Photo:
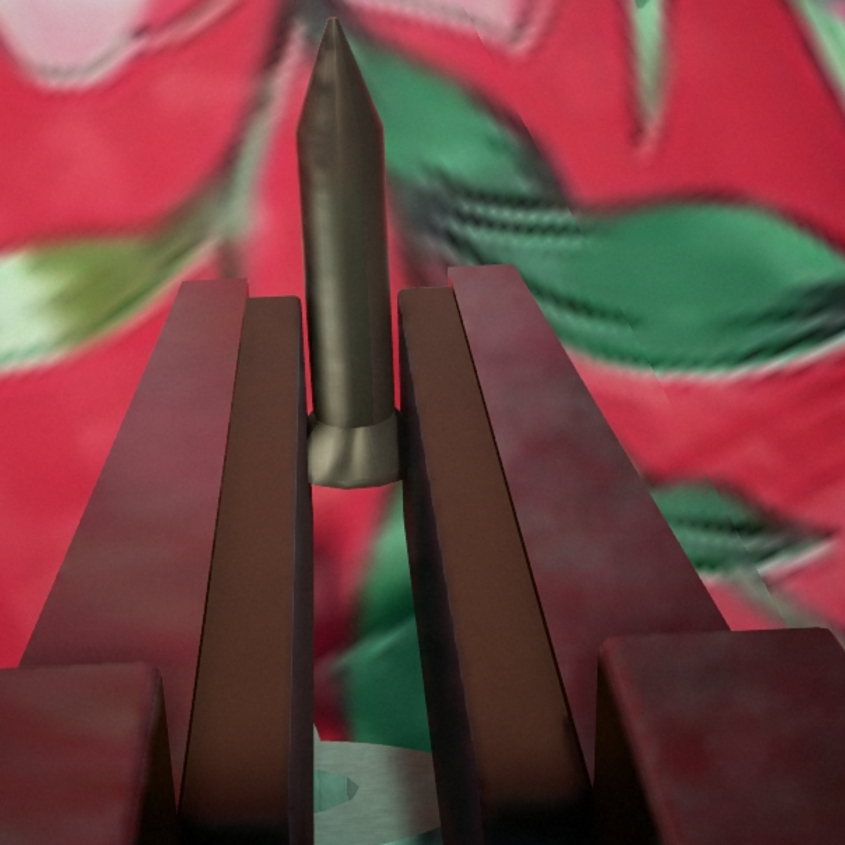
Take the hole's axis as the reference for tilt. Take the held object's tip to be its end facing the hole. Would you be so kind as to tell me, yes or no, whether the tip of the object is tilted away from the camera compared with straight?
Yes

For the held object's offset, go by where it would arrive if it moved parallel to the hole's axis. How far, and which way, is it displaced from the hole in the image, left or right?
6.5 mm right
